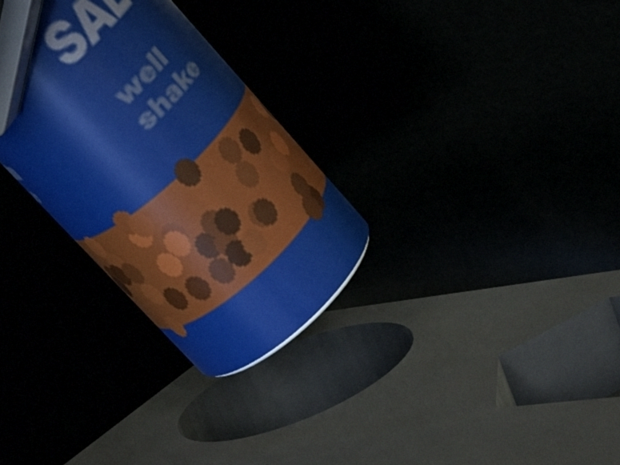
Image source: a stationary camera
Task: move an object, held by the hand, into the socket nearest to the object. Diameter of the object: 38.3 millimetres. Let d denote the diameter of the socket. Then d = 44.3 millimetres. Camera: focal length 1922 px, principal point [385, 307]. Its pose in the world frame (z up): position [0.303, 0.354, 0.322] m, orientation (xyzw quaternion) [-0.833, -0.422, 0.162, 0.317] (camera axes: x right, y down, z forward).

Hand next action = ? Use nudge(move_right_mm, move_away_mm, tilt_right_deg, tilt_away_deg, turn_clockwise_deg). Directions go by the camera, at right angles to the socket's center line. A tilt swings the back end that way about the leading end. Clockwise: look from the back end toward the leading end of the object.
nudge(-3.9, 1.9, 19, 4, 0)
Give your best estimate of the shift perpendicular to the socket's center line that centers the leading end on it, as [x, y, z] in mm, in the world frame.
[-2.6, -2.9, -1.9]
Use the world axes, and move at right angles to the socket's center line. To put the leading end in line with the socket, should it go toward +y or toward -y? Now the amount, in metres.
0.003 m -y
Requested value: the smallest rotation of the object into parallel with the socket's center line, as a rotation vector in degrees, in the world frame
[-16, 3, -12]
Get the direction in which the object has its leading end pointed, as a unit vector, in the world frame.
[0.60, 0.33, -0.73]
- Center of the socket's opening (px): [295, 379]
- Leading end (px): [286, 299]
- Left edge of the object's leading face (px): [202, 371]
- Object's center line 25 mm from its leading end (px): [190, 194]
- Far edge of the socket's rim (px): [282, 346]
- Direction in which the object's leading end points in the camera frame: [0.63, 0.70, 0.35]
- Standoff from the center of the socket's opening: 0.015 m
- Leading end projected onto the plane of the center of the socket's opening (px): [316, 374]
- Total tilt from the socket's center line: 20 degrees
